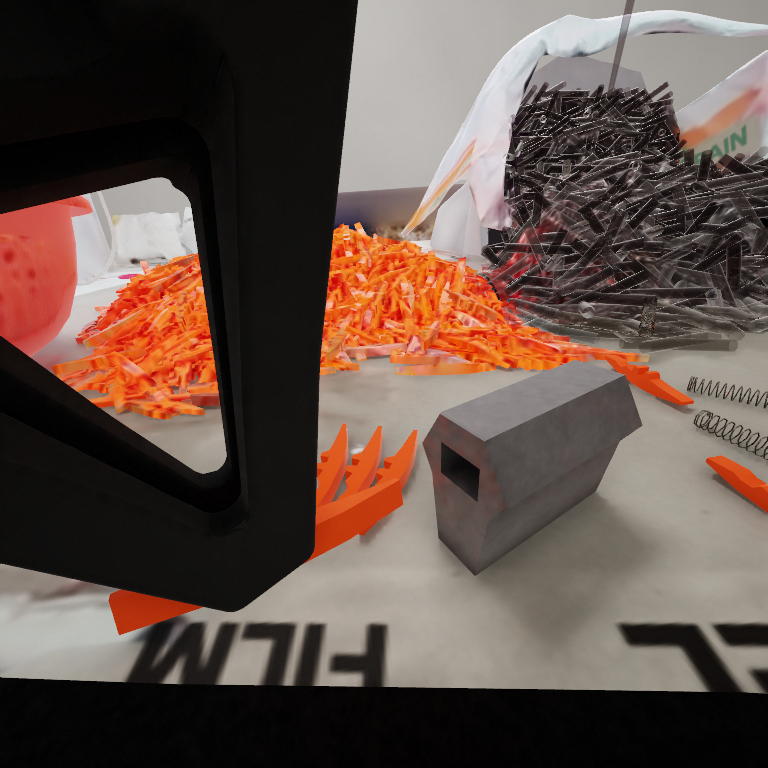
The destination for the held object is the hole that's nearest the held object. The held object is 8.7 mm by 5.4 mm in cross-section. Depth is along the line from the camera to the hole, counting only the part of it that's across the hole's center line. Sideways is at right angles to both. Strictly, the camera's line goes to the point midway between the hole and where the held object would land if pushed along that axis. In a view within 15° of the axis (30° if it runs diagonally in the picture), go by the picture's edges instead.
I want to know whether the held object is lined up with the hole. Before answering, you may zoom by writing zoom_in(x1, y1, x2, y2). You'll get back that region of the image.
zoom_in(240, 300, 530, 590)
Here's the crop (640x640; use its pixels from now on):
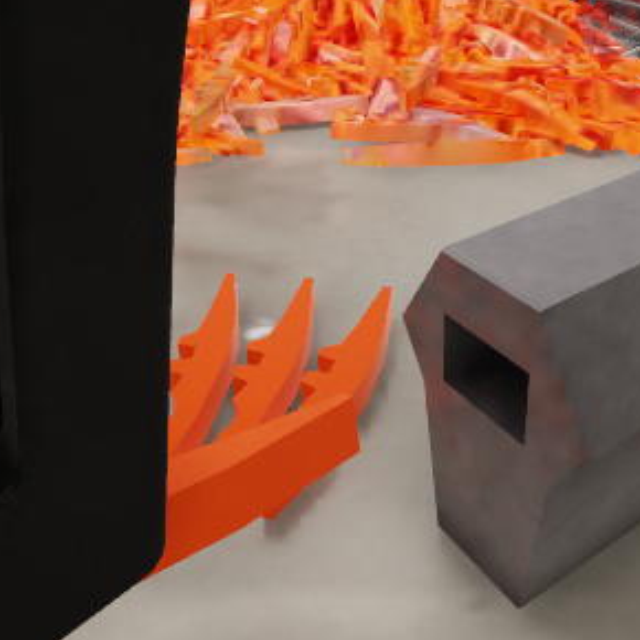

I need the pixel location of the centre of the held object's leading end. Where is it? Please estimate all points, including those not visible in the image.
(353, 422)

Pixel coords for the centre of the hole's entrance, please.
(482, 377)

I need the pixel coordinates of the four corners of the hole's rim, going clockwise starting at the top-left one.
(444, 313), (529, 373), (524, 446), (443, 380)

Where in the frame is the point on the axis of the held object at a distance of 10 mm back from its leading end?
(257, 462)

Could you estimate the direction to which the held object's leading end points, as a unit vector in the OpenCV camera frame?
[0.85, -0.21, 0.48]

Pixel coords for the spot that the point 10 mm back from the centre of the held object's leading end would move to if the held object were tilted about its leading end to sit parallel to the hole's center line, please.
(257, 468)

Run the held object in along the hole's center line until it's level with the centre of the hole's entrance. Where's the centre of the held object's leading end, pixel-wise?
(481, 359)

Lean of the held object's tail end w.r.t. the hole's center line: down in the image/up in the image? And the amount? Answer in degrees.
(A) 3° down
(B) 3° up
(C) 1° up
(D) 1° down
B

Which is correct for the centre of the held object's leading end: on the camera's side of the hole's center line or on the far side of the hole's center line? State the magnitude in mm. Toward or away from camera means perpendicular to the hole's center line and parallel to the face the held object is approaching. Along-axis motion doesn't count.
1 mm to the camera's side

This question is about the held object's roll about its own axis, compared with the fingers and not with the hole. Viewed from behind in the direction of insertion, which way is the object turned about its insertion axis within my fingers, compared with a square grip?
Anticlockwise

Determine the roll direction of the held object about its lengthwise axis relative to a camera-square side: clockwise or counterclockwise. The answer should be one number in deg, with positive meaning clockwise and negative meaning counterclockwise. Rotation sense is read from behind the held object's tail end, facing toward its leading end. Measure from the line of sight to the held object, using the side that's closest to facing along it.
+29

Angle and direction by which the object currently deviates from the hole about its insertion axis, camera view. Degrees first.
17° counterclockwise

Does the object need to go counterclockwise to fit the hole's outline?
No

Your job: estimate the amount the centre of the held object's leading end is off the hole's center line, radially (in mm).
2
